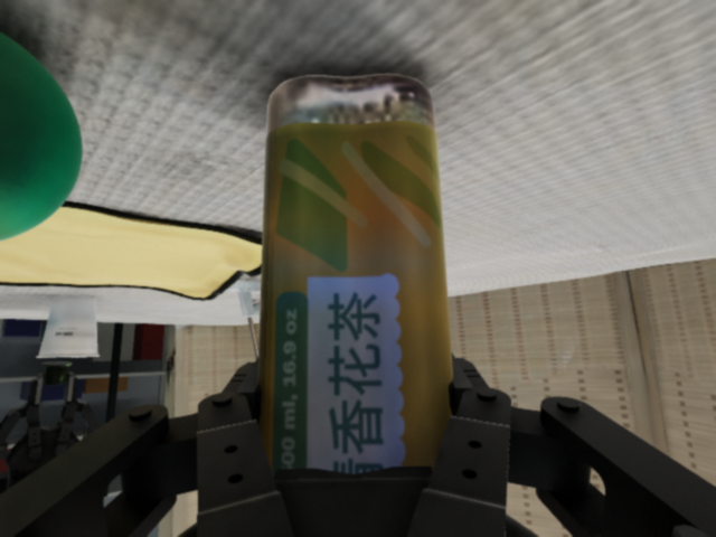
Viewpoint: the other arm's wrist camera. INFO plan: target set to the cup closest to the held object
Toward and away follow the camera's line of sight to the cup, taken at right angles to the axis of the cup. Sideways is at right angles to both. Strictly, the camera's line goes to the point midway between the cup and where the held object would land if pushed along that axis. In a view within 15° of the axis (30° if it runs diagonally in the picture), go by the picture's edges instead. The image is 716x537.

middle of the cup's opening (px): x=69, y=356
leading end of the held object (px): x=57, y=363
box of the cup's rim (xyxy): [39, 356, 97, 357]
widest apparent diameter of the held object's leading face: 30 px
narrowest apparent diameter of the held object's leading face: 4 px
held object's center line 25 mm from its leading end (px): x=54, y=381
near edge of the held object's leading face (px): x=56, y=365
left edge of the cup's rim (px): x=38, y=357
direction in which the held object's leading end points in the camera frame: [0.08, -0.99, 0.07]
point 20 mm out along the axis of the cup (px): x=67, y=371
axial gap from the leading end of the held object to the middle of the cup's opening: 8.4 mm
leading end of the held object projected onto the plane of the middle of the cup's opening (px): x=57, y=357
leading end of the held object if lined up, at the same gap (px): x=68, y=362
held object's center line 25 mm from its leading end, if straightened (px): x=54, y=381

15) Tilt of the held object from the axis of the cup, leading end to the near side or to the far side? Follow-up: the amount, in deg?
near side, 10°

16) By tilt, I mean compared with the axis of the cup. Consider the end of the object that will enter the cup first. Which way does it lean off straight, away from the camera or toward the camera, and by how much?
Toward the camera, 10°
